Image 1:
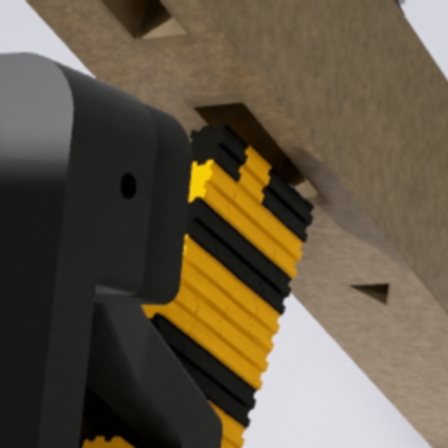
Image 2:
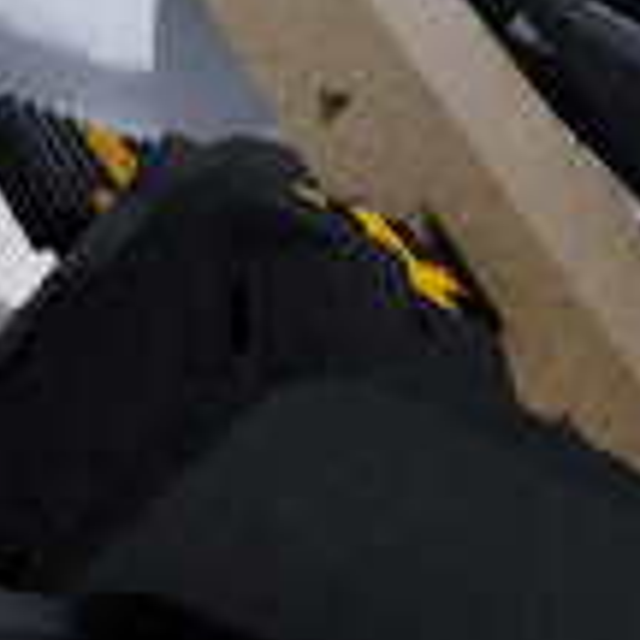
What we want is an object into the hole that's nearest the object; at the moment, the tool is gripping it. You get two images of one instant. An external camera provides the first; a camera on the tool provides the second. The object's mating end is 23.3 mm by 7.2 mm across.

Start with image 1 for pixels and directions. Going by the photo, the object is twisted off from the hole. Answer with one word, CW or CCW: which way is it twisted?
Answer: CCW

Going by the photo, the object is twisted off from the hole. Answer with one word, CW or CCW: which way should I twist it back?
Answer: CW

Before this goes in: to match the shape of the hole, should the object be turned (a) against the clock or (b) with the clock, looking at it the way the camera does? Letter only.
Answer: b

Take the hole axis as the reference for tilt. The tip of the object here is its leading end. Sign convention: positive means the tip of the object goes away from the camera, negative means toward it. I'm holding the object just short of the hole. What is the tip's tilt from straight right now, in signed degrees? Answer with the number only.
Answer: -2.3

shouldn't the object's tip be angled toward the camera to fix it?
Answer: no

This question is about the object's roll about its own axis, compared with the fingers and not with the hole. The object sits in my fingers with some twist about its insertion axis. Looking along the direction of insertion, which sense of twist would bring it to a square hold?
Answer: Clockwise
